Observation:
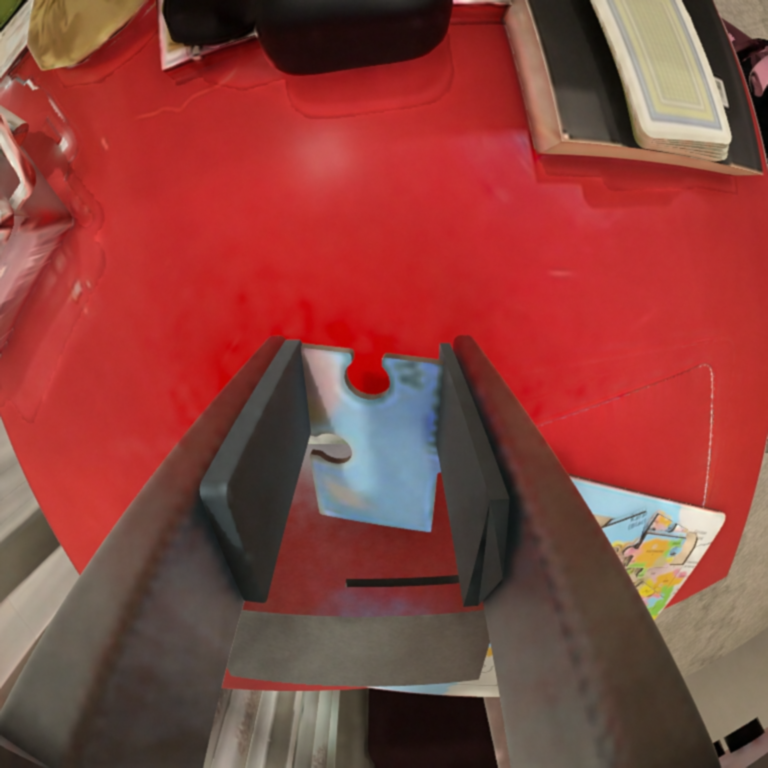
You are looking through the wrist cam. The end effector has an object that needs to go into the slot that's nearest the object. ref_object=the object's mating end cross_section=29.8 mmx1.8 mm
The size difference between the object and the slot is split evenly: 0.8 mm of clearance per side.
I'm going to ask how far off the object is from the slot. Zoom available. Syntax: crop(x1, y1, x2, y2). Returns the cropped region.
crop(150, 270, 560, 680)
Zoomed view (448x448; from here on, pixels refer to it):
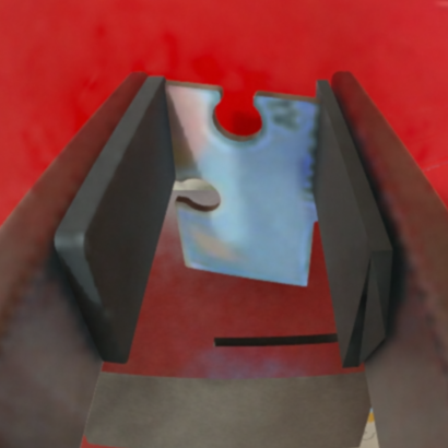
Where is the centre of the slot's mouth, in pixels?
x=276, y=341
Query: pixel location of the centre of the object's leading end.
x=244, y=276
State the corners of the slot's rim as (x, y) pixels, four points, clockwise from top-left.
x=214, y=337, x=337, y=333, x=339, y=342, x=213, y=346
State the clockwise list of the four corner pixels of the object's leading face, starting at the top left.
x=187, y=261, x=304, y=283, x=303, y=289, x=185, y=266
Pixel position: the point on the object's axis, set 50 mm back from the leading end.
x=242, y=91
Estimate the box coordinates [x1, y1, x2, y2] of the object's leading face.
[185, 261, 304, 289]
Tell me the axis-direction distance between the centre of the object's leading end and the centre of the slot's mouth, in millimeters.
17.4 mm
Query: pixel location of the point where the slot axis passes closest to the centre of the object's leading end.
x=277, y=289
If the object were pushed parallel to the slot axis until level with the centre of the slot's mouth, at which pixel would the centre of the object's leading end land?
x=245, y=327
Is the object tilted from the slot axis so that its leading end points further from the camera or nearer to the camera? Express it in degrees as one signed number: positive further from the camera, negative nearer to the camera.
17
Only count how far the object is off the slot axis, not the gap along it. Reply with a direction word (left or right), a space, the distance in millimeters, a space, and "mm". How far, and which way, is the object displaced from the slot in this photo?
left 7.8 mm
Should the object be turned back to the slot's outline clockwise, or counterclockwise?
counterclockwise
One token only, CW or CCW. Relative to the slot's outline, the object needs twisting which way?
CCW
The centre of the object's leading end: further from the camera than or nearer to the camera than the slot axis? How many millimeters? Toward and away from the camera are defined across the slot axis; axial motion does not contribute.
further, 5.2 mm
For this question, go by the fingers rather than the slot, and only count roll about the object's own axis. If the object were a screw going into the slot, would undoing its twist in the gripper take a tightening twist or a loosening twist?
It would take a loosening twist of 13 degrees.
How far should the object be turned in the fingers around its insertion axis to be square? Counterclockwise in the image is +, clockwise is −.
13°
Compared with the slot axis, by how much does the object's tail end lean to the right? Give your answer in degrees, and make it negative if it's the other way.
1
